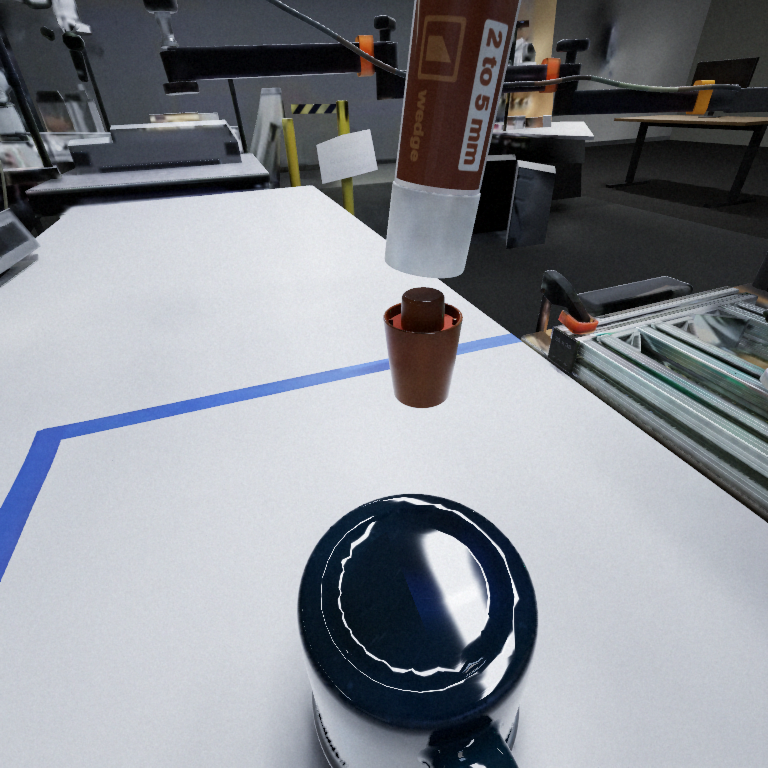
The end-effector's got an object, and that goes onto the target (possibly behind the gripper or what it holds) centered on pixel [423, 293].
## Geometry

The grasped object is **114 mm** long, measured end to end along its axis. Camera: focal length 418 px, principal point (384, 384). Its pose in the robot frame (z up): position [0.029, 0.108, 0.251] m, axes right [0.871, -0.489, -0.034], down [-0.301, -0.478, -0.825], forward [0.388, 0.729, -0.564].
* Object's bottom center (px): (423, 264)
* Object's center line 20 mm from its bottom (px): (440, 164)
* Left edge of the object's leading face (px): (384, 259)
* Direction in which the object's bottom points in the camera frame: [-0.11, 0.83, 0.55]
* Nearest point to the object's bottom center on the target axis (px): (423, 264)
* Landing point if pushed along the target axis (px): (423, 294)

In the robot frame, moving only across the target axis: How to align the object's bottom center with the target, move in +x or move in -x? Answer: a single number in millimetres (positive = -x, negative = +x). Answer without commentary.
-0.2

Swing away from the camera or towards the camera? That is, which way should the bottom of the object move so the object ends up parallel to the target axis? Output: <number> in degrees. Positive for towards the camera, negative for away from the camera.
-2

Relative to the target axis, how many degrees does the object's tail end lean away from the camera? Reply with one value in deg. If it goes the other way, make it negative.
2

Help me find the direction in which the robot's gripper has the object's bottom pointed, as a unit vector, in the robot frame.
[-0.13, 0.05, -0.99]

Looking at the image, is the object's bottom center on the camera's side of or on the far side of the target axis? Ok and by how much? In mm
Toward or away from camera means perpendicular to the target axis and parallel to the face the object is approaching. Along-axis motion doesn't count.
0.5 mm to the camera's side

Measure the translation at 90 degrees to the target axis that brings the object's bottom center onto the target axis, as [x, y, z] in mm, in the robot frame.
[0.2, 0.4, 0.0]

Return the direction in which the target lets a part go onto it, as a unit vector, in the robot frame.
[0.00, 0.00, -1.00]
